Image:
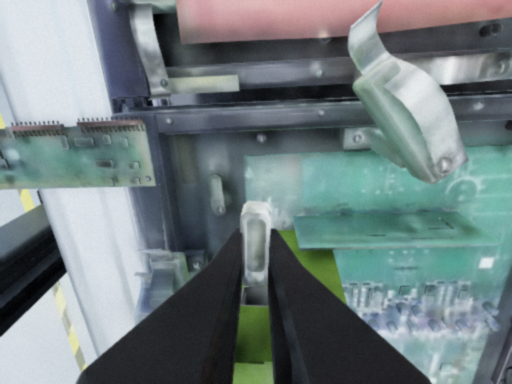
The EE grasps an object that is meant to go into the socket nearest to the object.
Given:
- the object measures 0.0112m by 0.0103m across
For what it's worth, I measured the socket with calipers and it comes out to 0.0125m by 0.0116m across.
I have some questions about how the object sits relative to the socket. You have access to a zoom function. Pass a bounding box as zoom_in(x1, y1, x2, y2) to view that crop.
zoom_in(190, 170, 340, 320)
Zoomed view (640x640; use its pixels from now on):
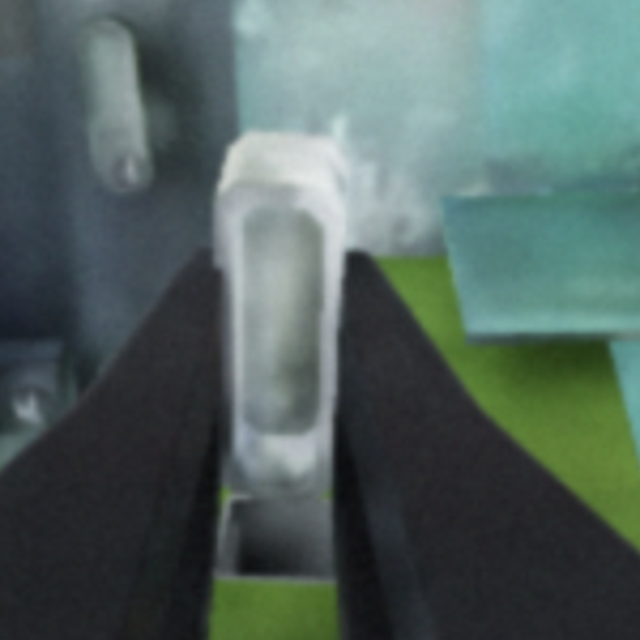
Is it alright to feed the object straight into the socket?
No. Tilt the object's tail end 4° to the left and 6° away from the viewer, pivoting on its leading end. Shift the object 2.7 mm away from the viewer. Then guide it straight in.
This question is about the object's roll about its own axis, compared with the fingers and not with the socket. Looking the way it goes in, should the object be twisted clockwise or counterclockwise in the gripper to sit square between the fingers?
It should be twisted counterclockwise in the gripper.
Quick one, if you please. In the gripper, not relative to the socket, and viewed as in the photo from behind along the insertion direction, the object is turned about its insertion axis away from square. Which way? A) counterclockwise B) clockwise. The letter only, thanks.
B
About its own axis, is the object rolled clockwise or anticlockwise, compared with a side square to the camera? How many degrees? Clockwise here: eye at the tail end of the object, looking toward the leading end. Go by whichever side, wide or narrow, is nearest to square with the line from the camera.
clockwise, 5°
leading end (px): [277, 461]
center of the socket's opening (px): [281, 537]
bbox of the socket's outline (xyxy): [215, 499, 342, 579]
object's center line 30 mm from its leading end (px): [284, 212]
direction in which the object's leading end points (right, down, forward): [-0.02, 0.89, 0.46]
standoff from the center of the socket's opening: 12.1 mm
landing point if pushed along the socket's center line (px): [283, 555]
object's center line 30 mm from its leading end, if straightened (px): [262, 196]
